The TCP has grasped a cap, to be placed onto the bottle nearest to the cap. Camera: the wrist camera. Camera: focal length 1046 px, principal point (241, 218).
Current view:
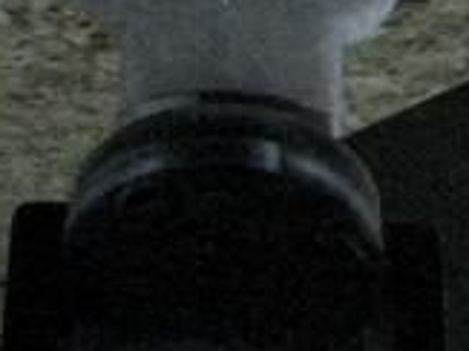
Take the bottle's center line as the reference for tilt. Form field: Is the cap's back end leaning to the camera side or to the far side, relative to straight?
The back end leans 27° to the camera side.
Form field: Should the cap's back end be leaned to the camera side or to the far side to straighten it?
The back end should be leaned 27° to the far side.
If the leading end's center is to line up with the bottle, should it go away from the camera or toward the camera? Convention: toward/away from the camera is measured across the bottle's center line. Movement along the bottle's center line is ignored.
away
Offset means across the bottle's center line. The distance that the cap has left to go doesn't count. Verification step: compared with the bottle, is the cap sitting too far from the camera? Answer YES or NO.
NO
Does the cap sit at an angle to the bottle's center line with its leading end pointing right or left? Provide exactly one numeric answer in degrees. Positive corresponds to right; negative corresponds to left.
0
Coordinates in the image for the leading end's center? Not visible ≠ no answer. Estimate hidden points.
(225, 212)
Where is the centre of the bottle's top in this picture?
(228, 128)
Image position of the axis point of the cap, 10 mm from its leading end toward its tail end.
(222, 273)
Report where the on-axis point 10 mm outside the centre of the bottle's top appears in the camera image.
(225, 197)
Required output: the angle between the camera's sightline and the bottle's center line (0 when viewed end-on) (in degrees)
72 deg
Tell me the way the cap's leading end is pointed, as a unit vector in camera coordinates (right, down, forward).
[0.02, -0.77, 0.64]
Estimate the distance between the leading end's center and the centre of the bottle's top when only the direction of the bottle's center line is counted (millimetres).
13.7 mm
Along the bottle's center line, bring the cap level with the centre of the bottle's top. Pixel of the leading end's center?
(228, 113)
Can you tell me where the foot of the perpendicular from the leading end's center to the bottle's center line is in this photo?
(224, 223)
